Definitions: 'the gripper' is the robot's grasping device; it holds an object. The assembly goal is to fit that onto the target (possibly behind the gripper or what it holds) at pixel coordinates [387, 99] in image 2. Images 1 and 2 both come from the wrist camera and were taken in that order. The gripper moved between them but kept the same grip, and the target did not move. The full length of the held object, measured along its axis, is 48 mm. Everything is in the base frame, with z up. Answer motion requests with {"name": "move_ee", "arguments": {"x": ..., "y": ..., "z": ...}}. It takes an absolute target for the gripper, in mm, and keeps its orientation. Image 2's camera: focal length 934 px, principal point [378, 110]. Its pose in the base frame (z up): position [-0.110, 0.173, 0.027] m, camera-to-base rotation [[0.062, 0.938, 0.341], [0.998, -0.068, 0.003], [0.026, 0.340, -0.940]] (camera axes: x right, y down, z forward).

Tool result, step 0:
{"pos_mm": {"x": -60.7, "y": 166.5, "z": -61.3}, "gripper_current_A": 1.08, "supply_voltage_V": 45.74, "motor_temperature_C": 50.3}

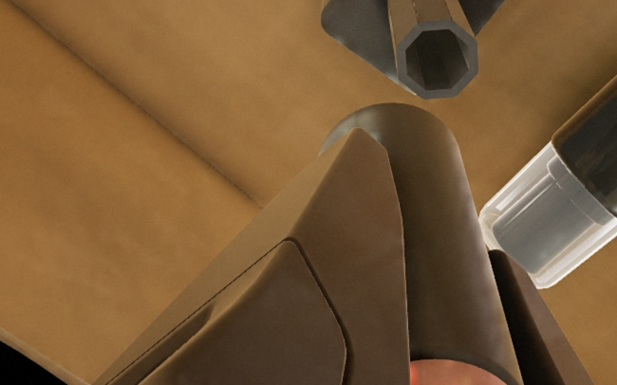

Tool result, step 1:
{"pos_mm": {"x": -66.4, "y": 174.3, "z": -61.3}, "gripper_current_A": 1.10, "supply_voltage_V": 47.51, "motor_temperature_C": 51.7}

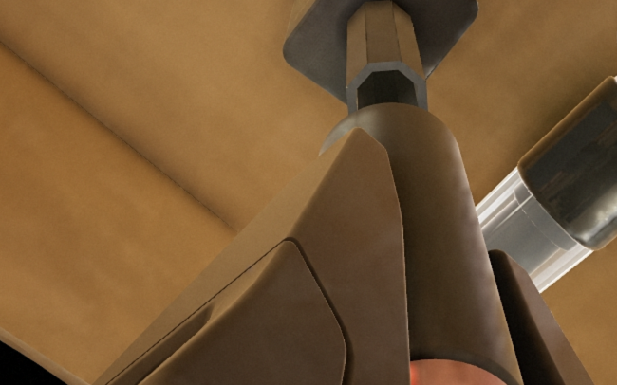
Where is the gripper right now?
{"x": -66.4, "y": 174.3, "z": -61.3}
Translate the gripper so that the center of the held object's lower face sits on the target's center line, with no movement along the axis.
{"name": "move_ee", "arguments": {"x": -63.9, "y": 175.0, "z": -61.3}}
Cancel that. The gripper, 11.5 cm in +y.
{"name": "move_ee", "arguments": {"x": -66.4, "y": 289.3, "z": -61.3}}
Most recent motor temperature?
51.7 C
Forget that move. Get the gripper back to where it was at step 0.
{"name": "move_ee", "arguments": {"x": -60.7, "y": 166.5, "z": -61.3}}
